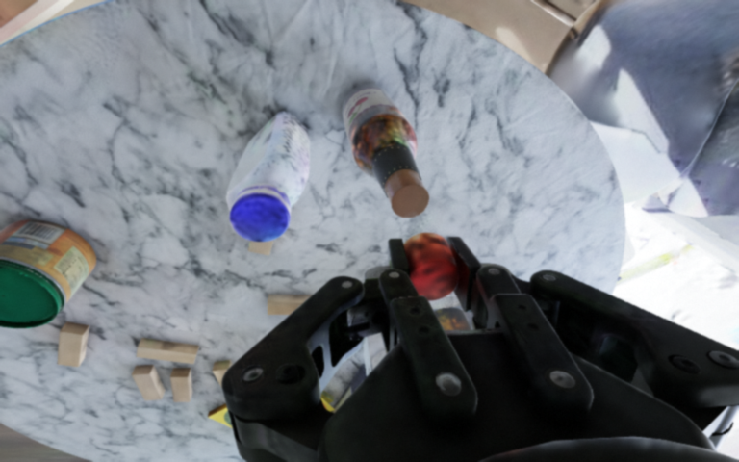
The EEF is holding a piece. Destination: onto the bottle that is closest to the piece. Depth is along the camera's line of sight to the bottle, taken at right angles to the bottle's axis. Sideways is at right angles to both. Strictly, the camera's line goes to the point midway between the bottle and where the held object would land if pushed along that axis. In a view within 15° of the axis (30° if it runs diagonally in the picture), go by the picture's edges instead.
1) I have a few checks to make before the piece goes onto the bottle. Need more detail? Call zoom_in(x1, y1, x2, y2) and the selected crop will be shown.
zoom_in(340, 170, 500, 330)
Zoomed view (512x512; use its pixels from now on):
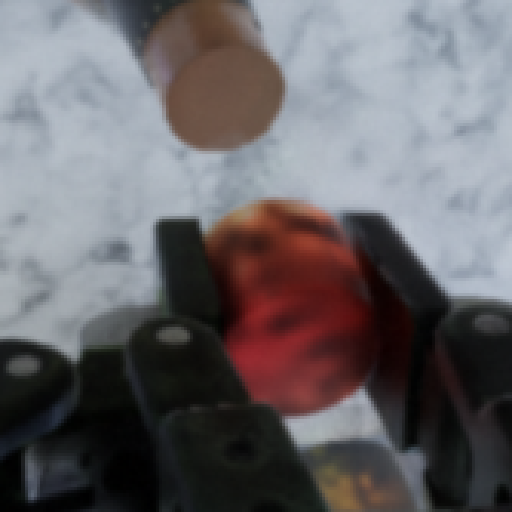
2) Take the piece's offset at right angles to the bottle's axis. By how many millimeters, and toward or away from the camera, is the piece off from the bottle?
14.4 mm away from the camera.
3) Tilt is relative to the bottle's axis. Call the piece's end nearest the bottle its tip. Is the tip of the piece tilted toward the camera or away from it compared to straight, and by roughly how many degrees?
Away from the camera, 5°
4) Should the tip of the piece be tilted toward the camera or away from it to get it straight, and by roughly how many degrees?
Toward the camera, 5°
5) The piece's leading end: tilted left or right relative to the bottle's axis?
right
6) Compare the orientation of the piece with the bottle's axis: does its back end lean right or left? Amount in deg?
4° left
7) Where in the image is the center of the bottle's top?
(225, 101)
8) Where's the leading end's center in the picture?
(270, 266)
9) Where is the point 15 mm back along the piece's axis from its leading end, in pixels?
(288, 328)
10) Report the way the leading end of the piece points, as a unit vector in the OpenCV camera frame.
[-0.04, -0.55, 0.84]
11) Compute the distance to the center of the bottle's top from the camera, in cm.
17.8 cm
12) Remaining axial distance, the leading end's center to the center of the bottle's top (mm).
26.0 mm
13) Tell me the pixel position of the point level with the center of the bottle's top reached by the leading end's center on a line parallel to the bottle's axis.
(229, 172)
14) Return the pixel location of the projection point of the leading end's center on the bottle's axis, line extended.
(268, 190)
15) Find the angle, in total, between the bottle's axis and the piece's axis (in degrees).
6
